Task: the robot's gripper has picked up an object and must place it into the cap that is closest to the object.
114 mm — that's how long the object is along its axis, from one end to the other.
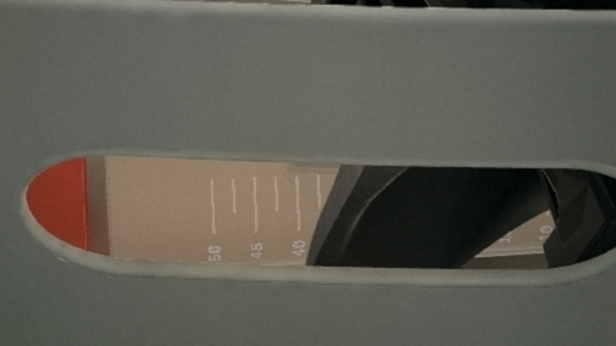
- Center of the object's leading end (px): (109, 205)
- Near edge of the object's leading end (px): (107, 206)
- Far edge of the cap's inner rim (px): (87, 191)
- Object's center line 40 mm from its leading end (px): (309, 195)
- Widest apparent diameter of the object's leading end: 149 px
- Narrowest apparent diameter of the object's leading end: 4 px
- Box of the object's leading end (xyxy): [105, 130, 113, 279]
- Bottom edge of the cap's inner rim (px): (88, 271)
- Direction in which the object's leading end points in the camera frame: [-0.99, 0.05, -0.10]
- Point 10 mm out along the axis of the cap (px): (136, 189)
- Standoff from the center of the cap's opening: 4.6 mm
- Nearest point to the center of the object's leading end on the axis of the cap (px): (108, 190)
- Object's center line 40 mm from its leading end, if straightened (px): (308, 198)
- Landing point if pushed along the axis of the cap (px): (86, 206)
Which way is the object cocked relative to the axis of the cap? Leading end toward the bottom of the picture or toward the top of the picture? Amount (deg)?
Down, 1°
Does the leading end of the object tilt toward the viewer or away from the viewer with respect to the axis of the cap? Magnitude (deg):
Away, 1°
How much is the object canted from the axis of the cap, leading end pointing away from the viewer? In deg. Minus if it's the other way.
1
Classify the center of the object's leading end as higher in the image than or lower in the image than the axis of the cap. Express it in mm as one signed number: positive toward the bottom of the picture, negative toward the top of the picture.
3.1
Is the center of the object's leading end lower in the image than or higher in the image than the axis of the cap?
Lower
